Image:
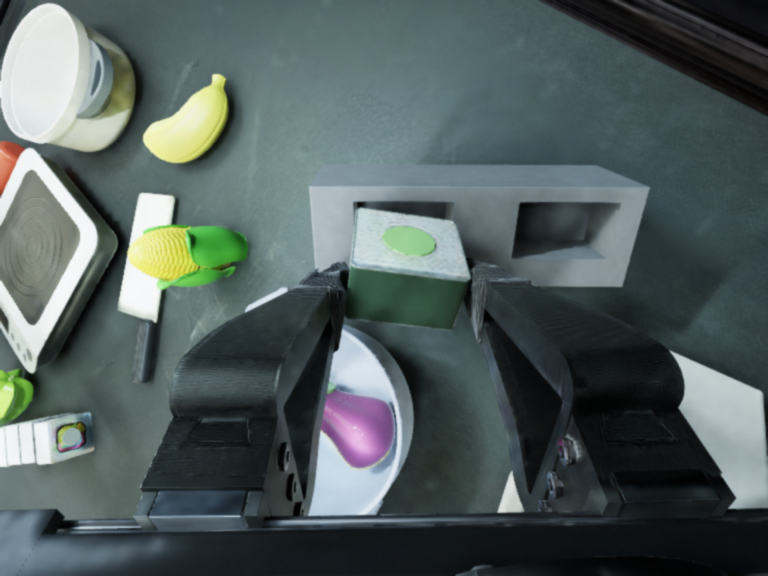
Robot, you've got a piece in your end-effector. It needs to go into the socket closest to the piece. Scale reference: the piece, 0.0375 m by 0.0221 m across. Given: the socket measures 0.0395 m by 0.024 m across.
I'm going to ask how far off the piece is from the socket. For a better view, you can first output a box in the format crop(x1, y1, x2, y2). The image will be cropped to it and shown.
crop(330, 150, 510, 330)
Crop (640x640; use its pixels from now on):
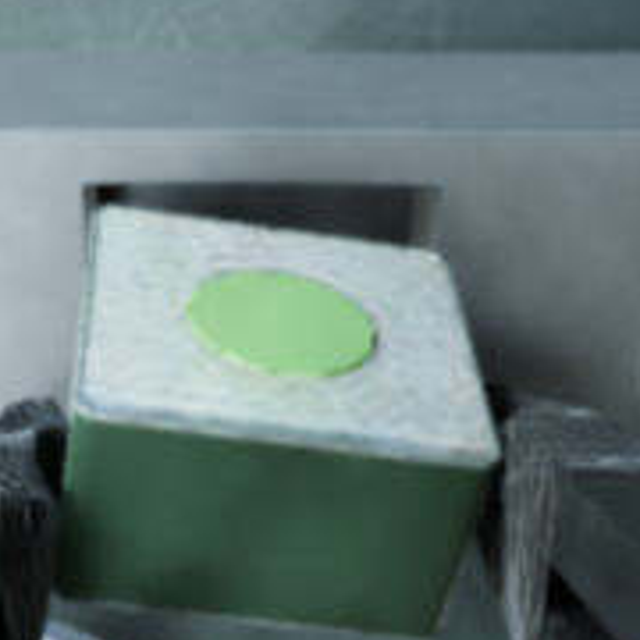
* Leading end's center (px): [254, 313]
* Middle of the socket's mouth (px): [259, 287]
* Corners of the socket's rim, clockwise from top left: [82, 181], [441, 183], [426, 386], [88, 384]
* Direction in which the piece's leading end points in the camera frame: [0.00, -0.61, 0.79]
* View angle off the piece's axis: 31°
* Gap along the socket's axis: 8.0 mm
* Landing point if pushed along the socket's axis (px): [252, 290]
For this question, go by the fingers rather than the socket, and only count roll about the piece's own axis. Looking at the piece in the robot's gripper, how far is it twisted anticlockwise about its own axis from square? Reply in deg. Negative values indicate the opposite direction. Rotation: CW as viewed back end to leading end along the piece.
-9
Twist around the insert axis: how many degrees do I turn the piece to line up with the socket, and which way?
9°, counterclockwise
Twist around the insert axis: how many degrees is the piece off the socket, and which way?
9°, clockwise
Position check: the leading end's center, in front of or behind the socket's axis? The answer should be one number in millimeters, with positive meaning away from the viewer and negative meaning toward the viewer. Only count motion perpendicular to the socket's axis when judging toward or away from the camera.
0.3
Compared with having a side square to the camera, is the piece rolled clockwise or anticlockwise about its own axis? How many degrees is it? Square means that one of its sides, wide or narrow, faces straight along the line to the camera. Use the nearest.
13° clockwise
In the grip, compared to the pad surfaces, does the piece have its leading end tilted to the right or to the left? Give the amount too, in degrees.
0°
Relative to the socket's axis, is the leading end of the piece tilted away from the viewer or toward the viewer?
Toward
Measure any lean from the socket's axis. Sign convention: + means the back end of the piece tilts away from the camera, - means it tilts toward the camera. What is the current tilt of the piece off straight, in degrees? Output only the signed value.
+12
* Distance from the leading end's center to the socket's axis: 0.8 mm
